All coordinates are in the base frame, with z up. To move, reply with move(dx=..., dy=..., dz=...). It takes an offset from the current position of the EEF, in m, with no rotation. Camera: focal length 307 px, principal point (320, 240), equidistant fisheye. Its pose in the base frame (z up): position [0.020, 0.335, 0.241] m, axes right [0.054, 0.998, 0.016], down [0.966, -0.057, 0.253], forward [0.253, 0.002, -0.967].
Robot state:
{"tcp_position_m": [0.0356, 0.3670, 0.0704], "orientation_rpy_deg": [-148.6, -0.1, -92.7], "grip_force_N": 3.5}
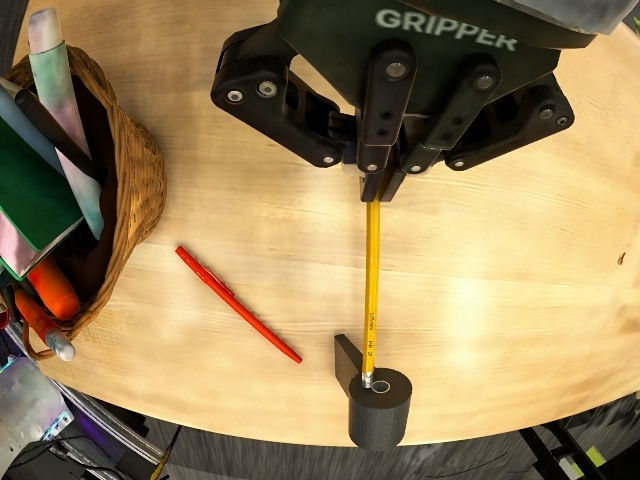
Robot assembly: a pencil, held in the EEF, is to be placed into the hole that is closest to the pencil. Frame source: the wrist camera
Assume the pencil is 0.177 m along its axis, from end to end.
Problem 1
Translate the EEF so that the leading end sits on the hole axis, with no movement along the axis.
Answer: move(dx=0.0001, dy=0.0096, dz=0.0016)
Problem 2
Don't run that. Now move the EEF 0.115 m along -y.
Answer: move(dx=0.0000, dy=-0.1150, dz=0.0000)
